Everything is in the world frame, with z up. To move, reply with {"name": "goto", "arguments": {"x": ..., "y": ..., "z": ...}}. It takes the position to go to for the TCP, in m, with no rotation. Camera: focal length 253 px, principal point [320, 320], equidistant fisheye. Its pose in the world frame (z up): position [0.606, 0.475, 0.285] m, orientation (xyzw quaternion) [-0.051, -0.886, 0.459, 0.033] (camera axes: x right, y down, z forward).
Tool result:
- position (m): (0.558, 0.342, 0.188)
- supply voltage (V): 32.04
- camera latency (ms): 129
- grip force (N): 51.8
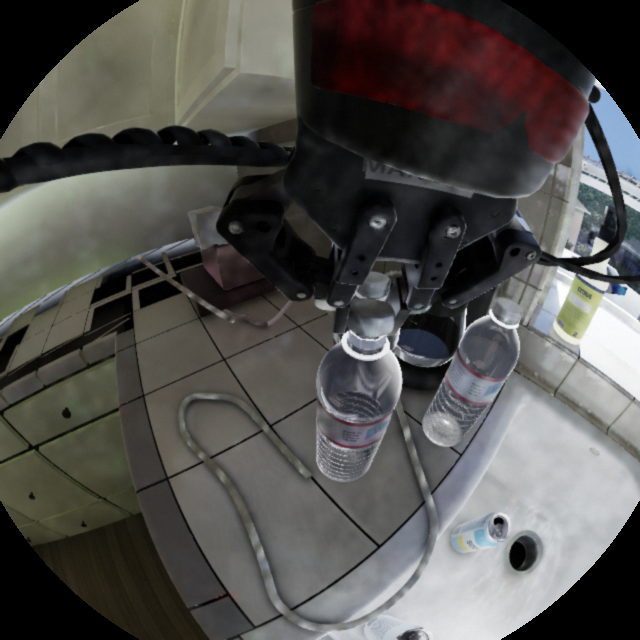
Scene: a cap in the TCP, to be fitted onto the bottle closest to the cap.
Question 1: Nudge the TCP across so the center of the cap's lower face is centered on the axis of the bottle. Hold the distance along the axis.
{"name": "goto", "arguments": {"x": 0.558, "y": 0.341, "z": 0.188}}
